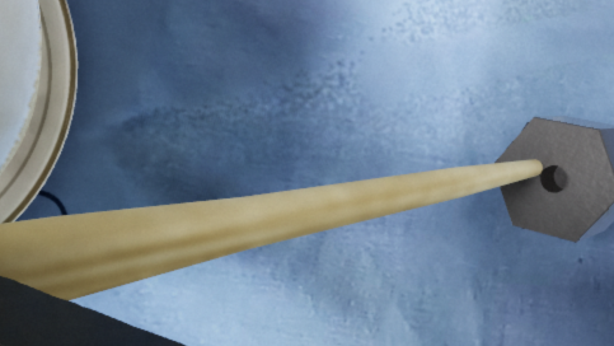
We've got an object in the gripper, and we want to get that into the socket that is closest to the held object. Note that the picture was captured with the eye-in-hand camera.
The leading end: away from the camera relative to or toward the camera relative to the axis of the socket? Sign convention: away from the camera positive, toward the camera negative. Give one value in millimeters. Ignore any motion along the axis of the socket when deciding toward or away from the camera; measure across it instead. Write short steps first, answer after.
Leading end at x=536, y=167, socket at x=553, y=179
Gap along the axis ≈ 0.7 mm
Pushed straight in, it lands at x=537, y=167
Its miss has a component of 14.1 px away from the camera
Scale that way ≈ 4.15 px/mm
Offset = 14.1 / 4.15 = 3.4 mm
Final answer: 3.4
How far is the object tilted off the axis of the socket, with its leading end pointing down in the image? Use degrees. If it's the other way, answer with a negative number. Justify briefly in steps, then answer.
Leading end at x=536, y=167
50 mm back along its center line: x=457, y=182
If it were straight, that would be at x=449, y=181
The difference has a component of 2.4 px down in the image
At about 5.24 px/mm, that's 2.4 / 5.24 = 0.5 mm
Its tail end leans asin(0.5 / 50) = 1° that way, so its leading end points up in the image
Final answer: -1
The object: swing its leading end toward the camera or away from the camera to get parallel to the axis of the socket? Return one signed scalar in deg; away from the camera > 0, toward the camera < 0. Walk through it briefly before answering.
If it were straight, the object would be seen about 19° from end-on
It's seen about 17° from end-on
Its tail end leans 19 - 17 = 2° toward the camera, so its leading end points away from the camera
Final answer: -2
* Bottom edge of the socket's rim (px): x=556, y=192
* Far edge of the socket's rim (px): x=540, y=181
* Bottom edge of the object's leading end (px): x=537, y=175
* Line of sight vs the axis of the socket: 18 deg
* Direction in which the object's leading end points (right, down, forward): [0.54, -0.05, 0.84]
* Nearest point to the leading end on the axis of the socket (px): x=553, y=179
